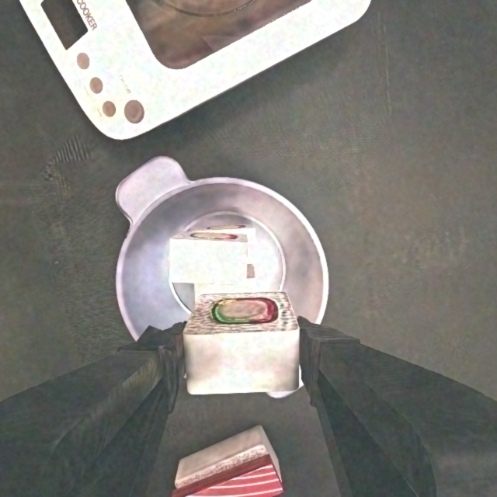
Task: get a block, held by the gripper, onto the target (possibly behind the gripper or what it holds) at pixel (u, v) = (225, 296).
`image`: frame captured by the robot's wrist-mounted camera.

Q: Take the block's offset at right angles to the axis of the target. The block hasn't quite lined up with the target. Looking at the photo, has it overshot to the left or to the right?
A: It has overshot to the right.

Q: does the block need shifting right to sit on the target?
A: no

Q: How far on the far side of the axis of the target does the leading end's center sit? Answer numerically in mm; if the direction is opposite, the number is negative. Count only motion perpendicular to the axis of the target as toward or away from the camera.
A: -8.1

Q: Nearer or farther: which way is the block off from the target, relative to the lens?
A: Nearer

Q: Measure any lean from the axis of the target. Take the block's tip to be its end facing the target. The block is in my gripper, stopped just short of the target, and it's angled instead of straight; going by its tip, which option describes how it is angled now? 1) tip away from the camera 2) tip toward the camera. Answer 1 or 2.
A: 2

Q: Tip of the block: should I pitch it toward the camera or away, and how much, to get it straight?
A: Away, 4°

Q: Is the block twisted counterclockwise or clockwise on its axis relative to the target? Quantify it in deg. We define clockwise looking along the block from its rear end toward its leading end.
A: clockwise, 1°

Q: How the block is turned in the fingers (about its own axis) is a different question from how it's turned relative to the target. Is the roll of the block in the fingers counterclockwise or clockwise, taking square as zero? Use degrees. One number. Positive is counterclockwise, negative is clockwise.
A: 1

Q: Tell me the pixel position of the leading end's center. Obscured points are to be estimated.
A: (243, 315)

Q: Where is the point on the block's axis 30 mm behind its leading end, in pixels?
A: (243, 351)

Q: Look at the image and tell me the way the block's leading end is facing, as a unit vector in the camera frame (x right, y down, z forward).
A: [-0.01, -0.21, 0.98]

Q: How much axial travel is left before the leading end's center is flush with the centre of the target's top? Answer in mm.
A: 53.0 mm

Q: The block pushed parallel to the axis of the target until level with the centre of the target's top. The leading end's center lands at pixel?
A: (241, 284)

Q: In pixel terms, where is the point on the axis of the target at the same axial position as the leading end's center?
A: (221, 332)
